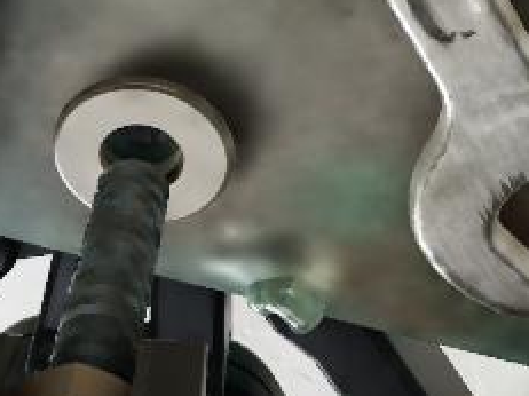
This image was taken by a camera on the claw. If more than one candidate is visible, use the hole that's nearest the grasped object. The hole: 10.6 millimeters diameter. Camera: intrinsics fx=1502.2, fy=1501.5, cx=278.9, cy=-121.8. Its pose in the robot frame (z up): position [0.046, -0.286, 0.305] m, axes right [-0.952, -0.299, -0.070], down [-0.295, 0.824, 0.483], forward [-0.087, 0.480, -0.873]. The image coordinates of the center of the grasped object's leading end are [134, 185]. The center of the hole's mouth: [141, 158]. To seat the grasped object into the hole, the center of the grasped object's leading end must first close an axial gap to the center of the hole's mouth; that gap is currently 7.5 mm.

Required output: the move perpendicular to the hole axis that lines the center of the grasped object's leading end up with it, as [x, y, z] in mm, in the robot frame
[-0.3, 1.8, 0.0]

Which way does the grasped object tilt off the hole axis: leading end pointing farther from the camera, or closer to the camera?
farther

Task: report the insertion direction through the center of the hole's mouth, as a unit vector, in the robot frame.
[0.00, 0.00, -1.00]

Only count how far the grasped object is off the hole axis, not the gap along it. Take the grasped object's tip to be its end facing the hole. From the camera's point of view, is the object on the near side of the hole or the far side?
The near side.

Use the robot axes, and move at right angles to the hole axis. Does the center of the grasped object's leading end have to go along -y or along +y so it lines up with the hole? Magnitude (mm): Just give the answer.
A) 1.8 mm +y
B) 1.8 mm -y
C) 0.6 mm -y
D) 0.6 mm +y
A

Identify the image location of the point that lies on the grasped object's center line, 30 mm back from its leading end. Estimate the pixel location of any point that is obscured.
[95, 352]

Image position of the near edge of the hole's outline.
[149, 125]

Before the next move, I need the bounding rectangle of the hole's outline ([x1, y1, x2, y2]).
[99, 124, 184, 191]

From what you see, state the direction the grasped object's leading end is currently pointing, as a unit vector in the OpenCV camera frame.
[0.05, -0.40, 0.91]

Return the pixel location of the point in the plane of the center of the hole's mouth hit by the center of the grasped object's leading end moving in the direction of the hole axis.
[143, 147]

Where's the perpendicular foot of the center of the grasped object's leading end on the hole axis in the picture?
[132, 196]
